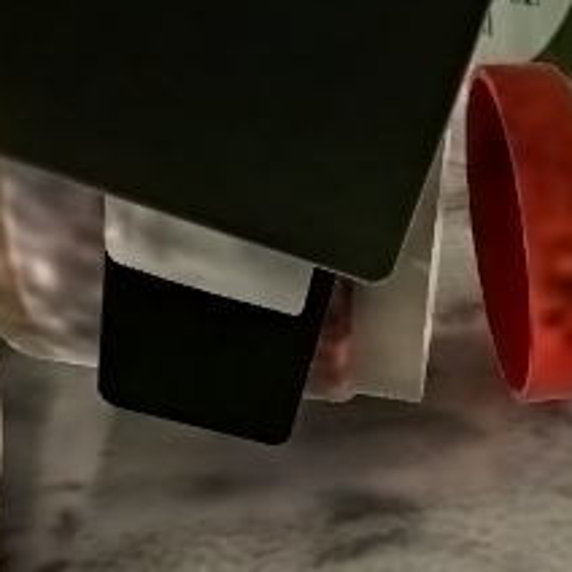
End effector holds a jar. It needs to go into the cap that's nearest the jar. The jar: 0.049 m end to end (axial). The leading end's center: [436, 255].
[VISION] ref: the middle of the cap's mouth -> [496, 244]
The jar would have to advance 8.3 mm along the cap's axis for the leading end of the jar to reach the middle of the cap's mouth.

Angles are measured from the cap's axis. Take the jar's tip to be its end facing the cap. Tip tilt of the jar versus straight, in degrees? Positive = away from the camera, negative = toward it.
-7.2°
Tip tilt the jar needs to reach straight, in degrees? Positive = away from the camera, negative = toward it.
+7.2°
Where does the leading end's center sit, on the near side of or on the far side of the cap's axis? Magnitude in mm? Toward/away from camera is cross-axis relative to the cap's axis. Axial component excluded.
Unclear from this view: probably between 6 mm to the near side and 4 mm to the far side. A closer look or another angle would help.
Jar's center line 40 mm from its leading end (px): [113, 197]
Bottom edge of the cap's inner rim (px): [515, 393]
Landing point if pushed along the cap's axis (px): [496, 249]
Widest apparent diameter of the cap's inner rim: 316 px
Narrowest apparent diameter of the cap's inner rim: 50 px
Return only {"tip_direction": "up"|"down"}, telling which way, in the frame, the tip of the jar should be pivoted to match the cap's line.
{"tip_direction": "up"}
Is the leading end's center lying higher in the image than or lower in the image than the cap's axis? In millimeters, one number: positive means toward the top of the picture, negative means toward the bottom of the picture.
-1
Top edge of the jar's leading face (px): [453, 94]
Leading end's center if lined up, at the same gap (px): [436, 249]
